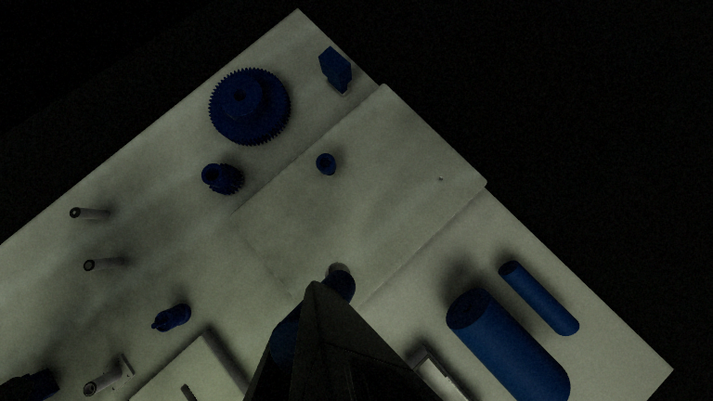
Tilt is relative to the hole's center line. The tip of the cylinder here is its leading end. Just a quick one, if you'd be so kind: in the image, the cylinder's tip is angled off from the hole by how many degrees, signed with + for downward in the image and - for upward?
-7.6°
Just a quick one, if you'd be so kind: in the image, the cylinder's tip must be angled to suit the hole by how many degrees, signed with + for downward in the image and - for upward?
+7.6°
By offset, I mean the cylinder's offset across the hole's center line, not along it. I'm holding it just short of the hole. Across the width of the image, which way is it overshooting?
To the right.
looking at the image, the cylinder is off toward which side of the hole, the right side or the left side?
the right side
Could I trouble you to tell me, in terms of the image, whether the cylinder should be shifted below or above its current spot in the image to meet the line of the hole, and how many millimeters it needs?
Below, 1.4 mm
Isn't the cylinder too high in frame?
Yes
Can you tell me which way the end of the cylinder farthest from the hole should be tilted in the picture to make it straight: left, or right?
Right
